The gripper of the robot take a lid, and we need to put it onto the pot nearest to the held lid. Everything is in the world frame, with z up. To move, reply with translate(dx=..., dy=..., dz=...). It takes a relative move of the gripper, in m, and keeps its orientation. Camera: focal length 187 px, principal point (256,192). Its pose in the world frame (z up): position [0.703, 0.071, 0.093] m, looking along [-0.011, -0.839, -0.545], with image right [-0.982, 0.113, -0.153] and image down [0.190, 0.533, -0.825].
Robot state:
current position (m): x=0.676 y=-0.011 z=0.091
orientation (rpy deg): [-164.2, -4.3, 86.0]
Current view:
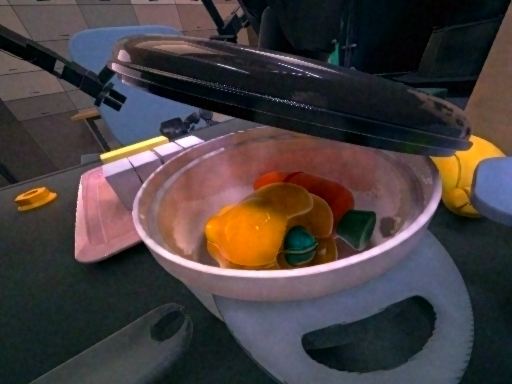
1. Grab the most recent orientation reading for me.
[-164.2, -4.3, 86.0]
